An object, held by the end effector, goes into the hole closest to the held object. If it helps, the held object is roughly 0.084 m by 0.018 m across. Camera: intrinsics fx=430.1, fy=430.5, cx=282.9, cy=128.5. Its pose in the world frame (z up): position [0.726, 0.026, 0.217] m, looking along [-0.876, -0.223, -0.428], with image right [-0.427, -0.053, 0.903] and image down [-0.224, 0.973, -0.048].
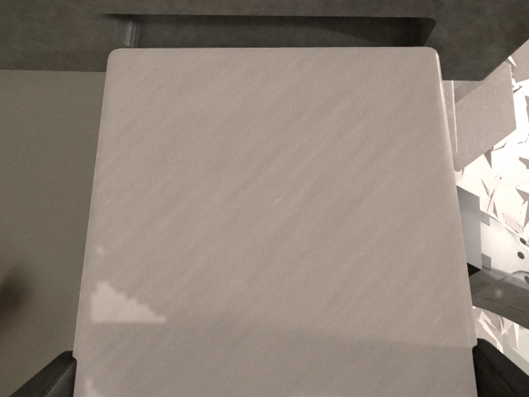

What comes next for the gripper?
Tilt the object's rear end 3.6° to the left and 4.7° away from the viewer, pivoting on its leading end. Roll it 5.2° anticlockwise, as seen from its rear end. Move the object 0.32 cm to the left. Then guide it straight in.
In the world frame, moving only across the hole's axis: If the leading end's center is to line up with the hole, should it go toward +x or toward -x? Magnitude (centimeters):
0.13 cm +x
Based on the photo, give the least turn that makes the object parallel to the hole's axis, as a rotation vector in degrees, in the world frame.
[-5, 0, 2]
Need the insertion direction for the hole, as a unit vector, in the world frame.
[0.00, -1.00, 0.00]
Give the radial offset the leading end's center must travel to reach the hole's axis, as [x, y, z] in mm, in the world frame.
[1.3, 0.0, -2.9]
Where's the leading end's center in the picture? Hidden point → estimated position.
(274, 59)
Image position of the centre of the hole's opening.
(264, 34)
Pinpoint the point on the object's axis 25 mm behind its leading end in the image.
(275, 149)
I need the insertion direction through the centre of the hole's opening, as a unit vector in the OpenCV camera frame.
[0.05, -0.97, 0.22]
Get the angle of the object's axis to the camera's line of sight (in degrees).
63.5
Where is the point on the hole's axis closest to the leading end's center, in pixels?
(262, 59)
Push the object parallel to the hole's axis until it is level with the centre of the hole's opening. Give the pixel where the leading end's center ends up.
(276, 35)
